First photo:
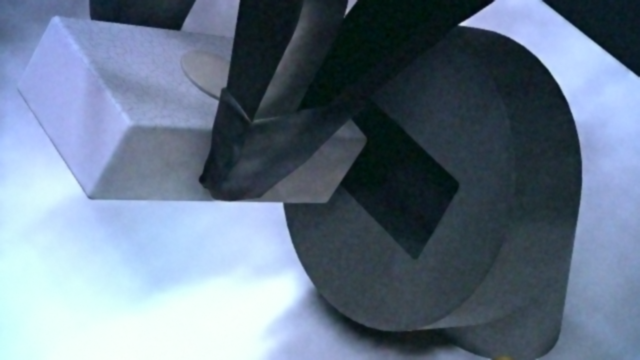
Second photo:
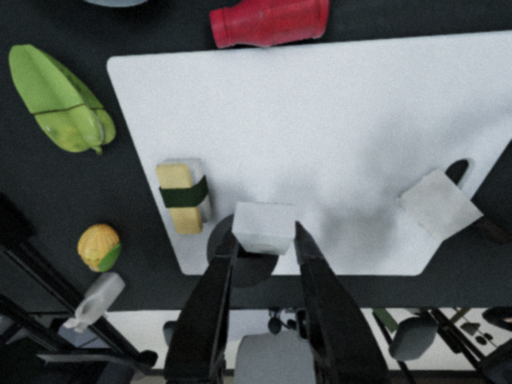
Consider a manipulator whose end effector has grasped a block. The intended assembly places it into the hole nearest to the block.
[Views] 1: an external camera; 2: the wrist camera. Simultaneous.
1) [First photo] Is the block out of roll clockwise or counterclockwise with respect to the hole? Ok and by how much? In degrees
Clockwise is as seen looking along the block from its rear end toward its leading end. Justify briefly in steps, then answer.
Across its leading end, its midline runs from (288, 154) to (329, 89)
Matched to the hole, that would run from (290, 157) to (326, 87)
So it's rolled about 6° clockwise
=> 6° clockwise
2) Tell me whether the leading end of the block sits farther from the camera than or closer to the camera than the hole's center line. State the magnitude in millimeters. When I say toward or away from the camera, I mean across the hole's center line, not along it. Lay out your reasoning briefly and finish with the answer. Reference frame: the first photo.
The first photo: leading end at (308, 122), hole at (388, 174)
The second photo: leading end at (265, 242), hole at (242, 245)
Let g be the gap along the axis, d the offset away from the first photo's camera, and s the offset downward in the first photo
s ≈ -11.3 mm
In the first photo it looks 19.4 mm out along the axis: 0.67 g + 0.74 d + 0.02 s = 19.4
In the second photo it looks 19.4 mm across the axis (right is positive): 1.0 d + 0.05 s = 19.4
Solving: g = 7.2 mm, d = 20.0 mm
=> 20.0 mm farther
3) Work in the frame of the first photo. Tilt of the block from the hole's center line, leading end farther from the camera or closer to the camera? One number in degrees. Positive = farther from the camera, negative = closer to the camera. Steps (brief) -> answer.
If it were straight, the block would be seen about 45° from end-on
It's seen about 45° from end-on
Its rear end leans 45 - 45 = 0°
=> 0
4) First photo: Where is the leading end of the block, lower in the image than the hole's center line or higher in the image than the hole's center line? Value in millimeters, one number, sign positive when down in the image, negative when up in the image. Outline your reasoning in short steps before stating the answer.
Leading end at (308, 122), hole at (388, 174)
Gap along the axis ≈ 7.1 mm
Pushed straight in, it lands at (329, 124)
Its miss has a component of 47.5 px up in the image
Scale that way ≈ 4.21 px/mm
Offset = 47.5 / 4.21 = 11.3 mm
=> -11.3
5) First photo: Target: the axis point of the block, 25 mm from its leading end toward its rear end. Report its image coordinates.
(230, 117)
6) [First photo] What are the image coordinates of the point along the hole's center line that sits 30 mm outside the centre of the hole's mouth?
(296, 171)
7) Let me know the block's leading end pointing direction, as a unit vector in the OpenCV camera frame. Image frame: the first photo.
[0.70, 0.02, 0.71]
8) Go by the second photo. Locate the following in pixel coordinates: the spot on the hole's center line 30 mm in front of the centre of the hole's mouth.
(238, 238)
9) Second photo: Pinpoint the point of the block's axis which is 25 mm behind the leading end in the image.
(265, 236)
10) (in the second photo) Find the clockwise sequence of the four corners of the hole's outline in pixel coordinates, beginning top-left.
(224, 234), (261, 234), (262, 257), (222, 257)
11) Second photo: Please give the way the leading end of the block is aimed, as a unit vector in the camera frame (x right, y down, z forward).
[0.07, 0.48, 0.88]
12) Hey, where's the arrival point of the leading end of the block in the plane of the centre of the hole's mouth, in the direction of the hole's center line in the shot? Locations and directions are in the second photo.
(265, 244)
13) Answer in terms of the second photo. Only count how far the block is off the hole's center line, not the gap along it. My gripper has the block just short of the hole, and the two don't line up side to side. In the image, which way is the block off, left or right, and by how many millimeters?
Right, 22.9 mm
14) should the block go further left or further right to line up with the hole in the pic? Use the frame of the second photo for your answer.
further left
